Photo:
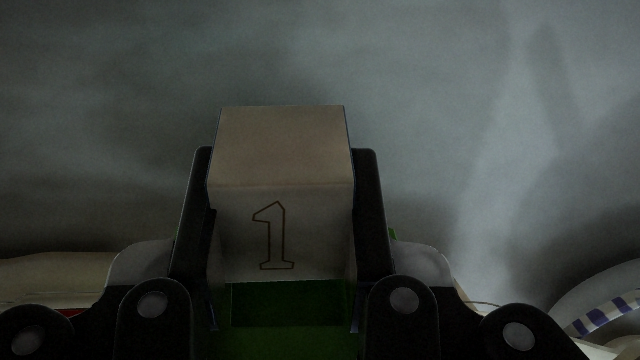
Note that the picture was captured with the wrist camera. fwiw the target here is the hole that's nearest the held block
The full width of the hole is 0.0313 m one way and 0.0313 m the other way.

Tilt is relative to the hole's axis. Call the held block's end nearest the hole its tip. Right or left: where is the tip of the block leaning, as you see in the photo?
right

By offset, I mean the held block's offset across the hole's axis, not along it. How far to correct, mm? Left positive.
-2.8 mm

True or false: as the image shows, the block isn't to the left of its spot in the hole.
False

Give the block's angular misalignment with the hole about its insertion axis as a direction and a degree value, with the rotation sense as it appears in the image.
clockwise 3 deg

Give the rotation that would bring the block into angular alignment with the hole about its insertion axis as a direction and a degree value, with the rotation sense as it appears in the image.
anticlockwise 3 deg

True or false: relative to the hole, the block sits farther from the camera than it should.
True

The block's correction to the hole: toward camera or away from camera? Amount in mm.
Toward camera, 4.2 mm.

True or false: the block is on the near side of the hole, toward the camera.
False
